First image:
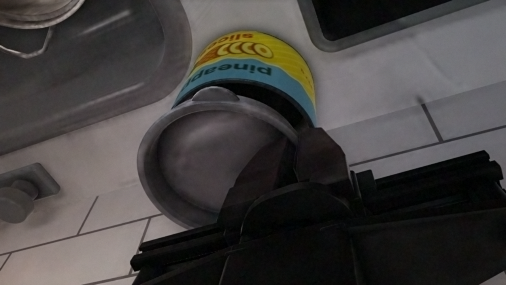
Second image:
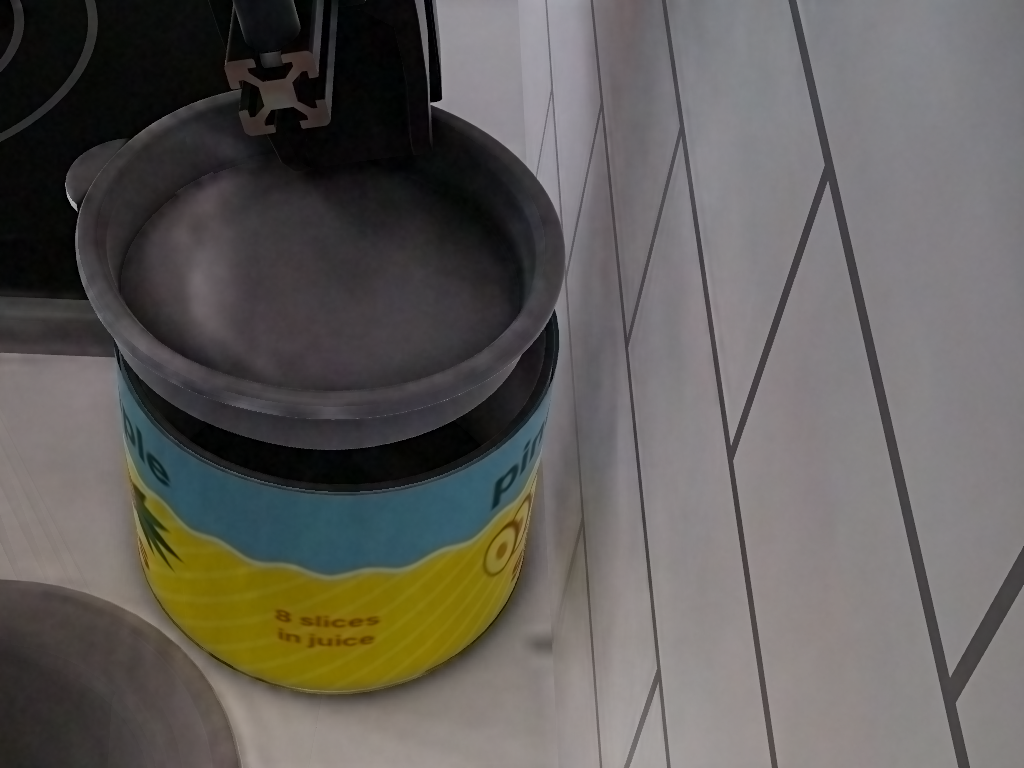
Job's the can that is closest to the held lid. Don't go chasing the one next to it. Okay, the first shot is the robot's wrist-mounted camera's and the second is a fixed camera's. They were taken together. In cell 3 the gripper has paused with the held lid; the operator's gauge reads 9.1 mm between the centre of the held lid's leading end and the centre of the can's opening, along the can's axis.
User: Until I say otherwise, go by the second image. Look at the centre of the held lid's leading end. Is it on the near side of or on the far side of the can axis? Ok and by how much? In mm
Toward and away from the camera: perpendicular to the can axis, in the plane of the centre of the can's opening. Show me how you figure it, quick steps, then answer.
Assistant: The second image: leading end at [322, 294], can at [339, 323]
The first image: leading end at [227, 159], can at [239, 148]
Let g be the gap along the axis, d the offset away from the second image's camera, and s the offset to the right in the second image
s ≈ -2.5 mm
In the second image it looks 4.1 mm out along the axis: 0.69 g + 0.73 d + 0.01 s = 4.1
In the first image it looks 5.1 mm out along the axis: 0.6 g - 0.45 d + 0.66 s = 5.1
Solving: g = 9.1 mm, d = -2.9 mm
Answer: near side, 2.9 mm
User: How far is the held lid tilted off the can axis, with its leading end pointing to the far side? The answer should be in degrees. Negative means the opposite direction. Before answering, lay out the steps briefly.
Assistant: Leading end at [322, 294]
10 mm back along its center line: [324, 241]
If it were straight, that would be at [323, 242]
The difference has a component of 1.4 px to the far side
At about 5.12 px/mm, that's 1.4 / 5.12 = 0.3 mm
Its rear end leans asin(0.3 / 10) = 2° that way, so its leading end points to the near side
Answer: -2
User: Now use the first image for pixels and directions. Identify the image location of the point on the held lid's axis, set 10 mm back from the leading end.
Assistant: [224, 176]
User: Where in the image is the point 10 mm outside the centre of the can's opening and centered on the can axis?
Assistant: [236, 163]
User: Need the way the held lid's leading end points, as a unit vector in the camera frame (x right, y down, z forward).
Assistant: [0.06, -0.58, 0.81]
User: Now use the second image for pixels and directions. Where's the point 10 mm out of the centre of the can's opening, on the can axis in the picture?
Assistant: [340, 275]
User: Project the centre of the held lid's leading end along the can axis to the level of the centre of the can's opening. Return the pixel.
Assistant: [321, 337]
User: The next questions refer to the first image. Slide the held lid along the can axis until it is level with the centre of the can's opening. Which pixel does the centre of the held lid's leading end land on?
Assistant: [230, 146]
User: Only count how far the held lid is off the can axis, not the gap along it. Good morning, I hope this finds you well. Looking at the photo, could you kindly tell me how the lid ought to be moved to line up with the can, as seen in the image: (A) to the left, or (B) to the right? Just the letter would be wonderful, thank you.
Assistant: B
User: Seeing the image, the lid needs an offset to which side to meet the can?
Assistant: The right
